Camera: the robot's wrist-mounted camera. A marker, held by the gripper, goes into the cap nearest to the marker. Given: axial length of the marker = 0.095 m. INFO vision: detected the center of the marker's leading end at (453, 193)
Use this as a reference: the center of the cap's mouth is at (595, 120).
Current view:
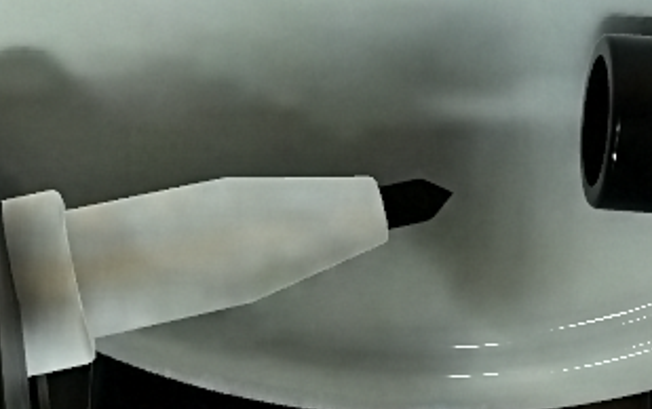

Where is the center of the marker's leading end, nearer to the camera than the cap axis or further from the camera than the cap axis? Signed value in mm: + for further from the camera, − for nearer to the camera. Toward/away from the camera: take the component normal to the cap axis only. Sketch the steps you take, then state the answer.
Leading end at (453, 193), cap at (595, 120)
Gap along the axis ≈ 8.0 mm
Pushed straight in, it lands at (602, 203)
Its miss has a component of 11.7 px nearer to the camera
Scale that way ≈ 3.49 px/mm
Offset = 11.7 / 3.49 = 3.4 mm
Answer: -3.4

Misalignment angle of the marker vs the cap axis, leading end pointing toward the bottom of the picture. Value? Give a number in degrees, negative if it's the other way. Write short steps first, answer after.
Leading end at (453, 193)
20 mm back along its center line: (96, 271)
If it were straight, that would be at (88, 167)
The difference has a component of 102.4 px toward the bottom of the picture
At about 18.05 px/mm, that's 102.4 / 18.05 = 5.7 mm
Its tail end leans asin(5.7 / 20) = 17° that way, so its leading end points toward the top of the picture
Answer: -17
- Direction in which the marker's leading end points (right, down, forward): [0.97, -0.22, -0.06]
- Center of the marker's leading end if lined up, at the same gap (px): (451, 111)
